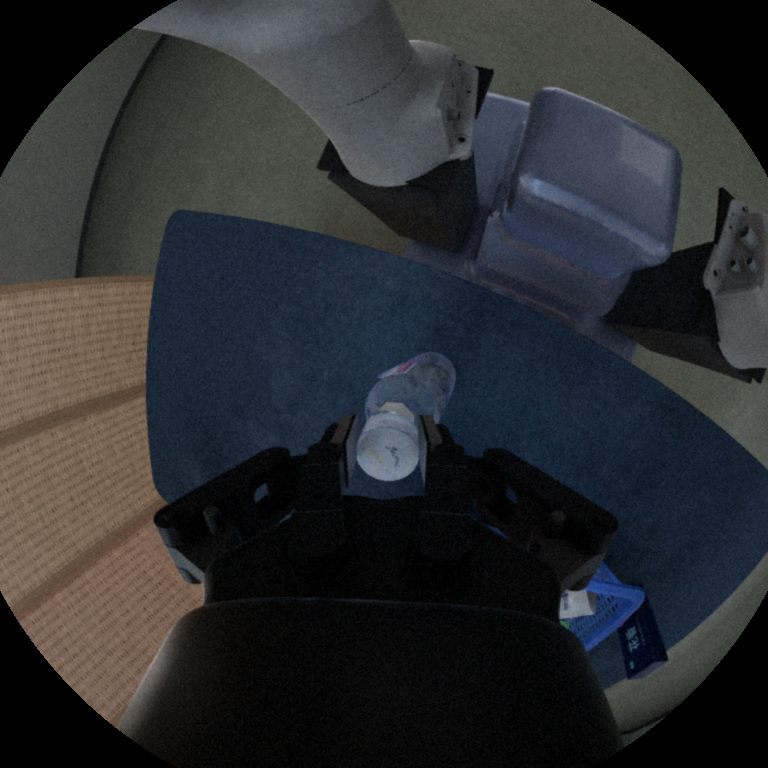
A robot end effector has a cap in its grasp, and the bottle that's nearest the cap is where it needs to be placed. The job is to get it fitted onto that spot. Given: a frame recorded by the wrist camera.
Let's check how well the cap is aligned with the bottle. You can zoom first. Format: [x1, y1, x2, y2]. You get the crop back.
[350, 380, 450, 480]
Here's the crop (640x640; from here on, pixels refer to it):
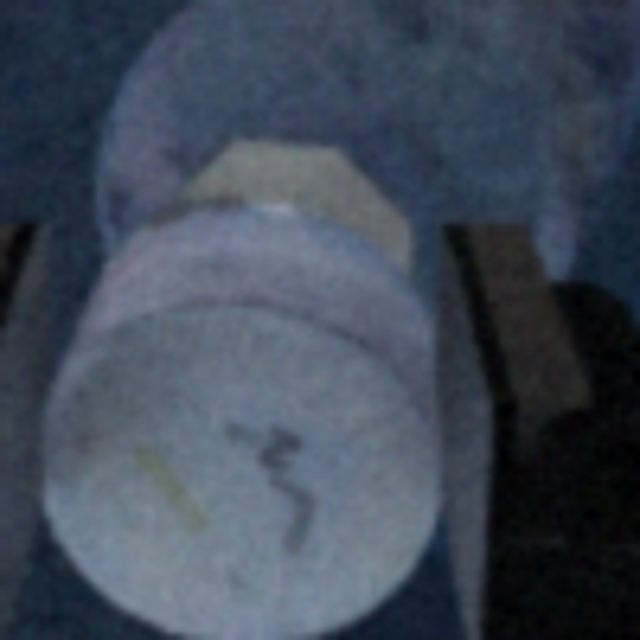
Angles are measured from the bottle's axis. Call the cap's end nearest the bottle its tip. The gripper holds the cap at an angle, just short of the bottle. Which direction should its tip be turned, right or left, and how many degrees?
Right, 12 degrees
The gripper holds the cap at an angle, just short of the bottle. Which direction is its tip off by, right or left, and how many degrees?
Left, 12 degrees
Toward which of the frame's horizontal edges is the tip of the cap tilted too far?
Toward the top edge
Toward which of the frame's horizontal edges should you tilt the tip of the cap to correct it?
Toward the bottom edge
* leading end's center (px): (260,366)
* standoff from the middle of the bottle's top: 5.5 mm
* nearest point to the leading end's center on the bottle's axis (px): (213,352)
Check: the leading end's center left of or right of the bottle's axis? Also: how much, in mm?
right, 4.4 mm
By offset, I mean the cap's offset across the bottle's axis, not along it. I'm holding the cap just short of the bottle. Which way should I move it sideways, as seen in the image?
Left.
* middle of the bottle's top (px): (231,330)
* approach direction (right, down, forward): [0.31, -0.23, 0.92]
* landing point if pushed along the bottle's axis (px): (277,343)
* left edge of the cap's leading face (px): (80,359)
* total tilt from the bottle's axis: 12 deg
